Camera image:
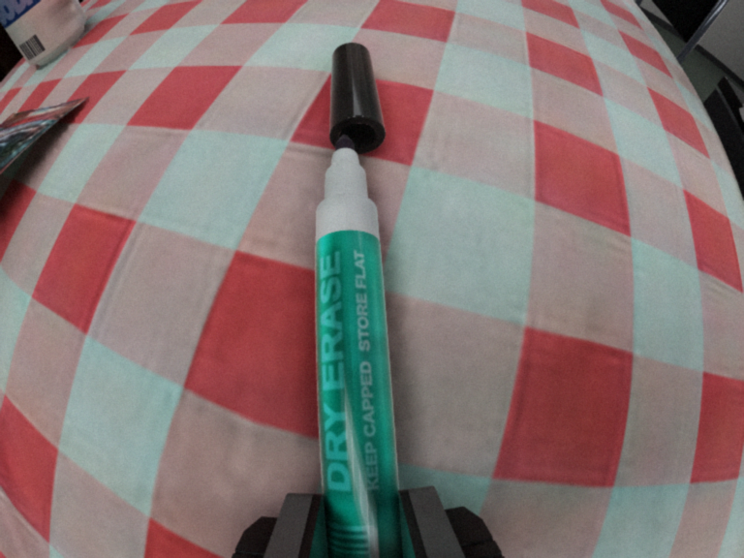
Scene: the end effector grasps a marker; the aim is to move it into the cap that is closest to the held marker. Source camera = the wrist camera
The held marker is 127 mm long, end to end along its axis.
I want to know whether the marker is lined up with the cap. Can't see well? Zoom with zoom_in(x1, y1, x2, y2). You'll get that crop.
zoom_in(280, 100, 400, 220)
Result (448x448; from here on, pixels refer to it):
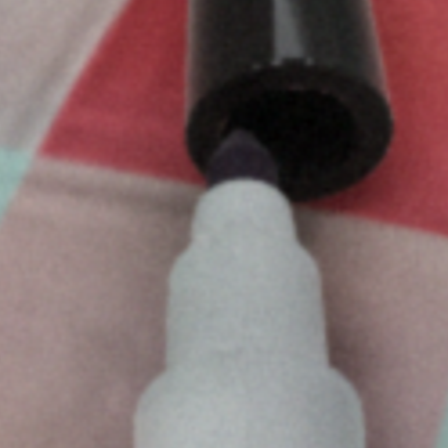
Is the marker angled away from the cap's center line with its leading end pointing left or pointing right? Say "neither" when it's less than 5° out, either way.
neither
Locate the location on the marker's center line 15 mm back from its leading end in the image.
(244, 280)
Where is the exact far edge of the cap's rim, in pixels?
(291, 184)
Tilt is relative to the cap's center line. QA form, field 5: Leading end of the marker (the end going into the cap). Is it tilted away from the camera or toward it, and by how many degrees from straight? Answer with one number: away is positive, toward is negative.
3°
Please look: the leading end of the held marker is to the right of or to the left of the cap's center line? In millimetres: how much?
3.7 mm left
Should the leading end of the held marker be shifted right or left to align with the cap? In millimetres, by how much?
3.7 mm right
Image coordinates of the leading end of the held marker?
(240, 134)
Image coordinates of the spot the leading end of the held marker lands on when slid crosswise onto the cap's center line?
(290, 147)
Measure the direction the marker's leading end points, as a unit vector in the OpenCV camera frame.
[-0.06, -0.92, 0.38]
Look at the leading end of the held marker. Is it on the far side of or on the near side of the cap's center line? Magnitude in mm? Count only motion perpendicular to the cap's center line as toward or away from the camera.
1.9 mm to the near side
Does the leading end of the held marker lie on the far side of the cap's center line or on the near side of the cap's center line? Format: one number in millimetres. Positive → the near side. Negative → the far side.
1.9
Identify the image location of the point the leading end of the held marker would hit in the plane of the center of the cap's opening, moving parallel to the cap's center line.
(240, 125)
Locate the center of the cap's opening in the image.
(289, 138)
